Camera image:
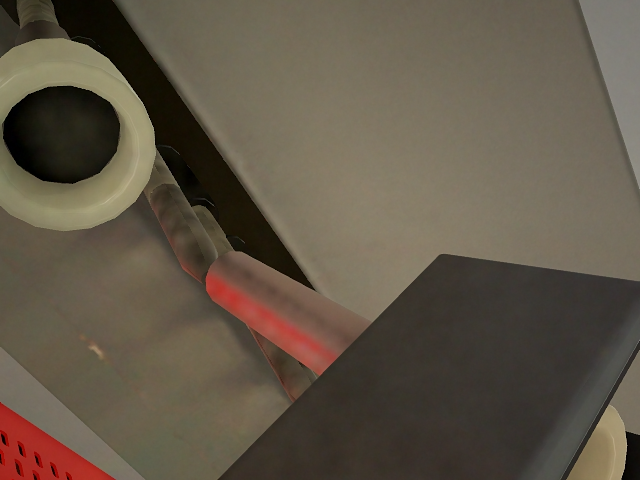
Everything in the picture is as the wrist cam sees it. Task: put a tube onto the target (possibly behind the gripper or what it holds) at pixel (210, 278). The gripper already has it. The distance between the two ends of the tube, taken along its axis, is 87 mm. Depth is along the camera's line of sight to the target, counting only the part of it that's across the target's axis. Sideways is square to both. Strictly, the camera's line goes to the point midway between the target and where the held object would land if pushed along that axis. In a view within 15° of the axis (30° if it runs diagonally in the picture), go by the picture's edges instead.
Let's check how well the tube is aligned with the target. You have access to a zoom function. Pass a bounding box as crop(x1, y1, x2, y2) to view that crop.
crop(150, 210, 300, 360)
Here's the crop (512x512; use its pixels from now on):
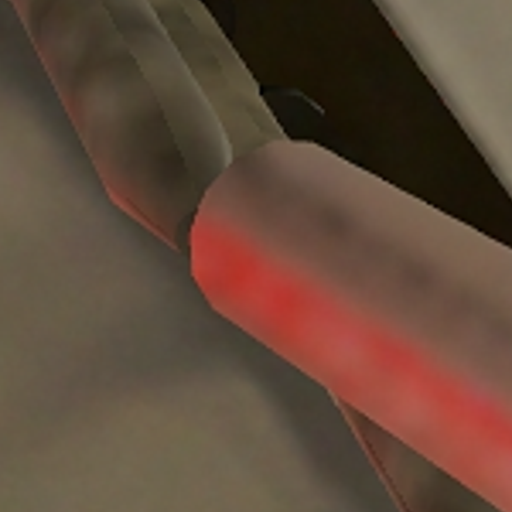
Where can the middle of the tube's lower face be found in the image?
(278, 234)
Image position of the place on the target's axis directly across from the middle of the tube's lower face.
(216, 253)
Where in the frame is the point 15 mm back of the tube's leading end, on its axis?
(398, 308)
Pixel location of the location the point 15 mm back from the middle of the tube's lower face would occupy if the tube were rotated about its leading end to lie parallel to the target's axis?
(346, 345)
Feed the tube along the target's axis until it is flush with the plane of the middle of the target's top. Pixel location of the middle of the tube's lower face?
(267, 215)
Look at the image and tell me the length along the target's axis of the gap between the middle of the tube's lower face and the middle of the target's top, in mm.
2.8
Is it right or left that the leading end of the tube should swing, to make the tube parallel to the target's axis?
Right
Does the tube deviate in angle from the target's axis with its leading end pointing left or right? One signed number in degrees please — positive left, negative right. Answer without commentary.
14
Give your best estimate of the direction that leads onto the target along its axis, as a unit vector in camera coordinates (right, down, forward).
[-0.36, -0.37, 0.85]
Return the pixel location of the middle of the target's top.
(206, 234)
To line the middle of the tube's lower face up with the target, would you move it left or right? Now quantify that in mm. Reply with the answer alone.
3.9 mm left
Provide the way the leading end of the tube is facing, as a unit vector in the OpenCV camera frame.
[-0.56, -0.24, 0.80]
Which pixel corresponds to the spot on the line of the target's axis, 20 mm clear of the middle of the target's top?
(289, 385)
